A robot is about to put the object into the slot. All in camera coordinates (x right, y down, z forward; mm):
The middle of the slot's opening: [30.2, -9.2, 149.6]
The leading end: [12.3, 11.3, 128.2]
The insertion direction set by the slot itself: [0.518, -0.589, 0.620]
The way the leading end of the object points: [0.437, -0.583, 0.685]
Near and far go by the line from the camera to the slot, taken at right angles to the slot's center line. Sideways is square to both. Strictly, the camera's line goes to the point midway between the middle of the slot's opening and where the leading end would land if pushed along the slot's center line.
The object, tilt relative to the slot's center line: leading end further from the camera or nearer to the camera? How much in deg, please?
further, 4°
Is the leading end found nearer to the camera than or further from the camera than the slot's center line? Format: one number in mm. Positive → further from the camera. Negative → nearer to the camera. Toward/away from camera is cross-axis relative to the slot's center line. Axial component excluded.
0
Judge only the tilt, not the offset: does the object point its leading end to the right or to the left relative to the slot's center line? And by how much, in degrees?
left, 4°
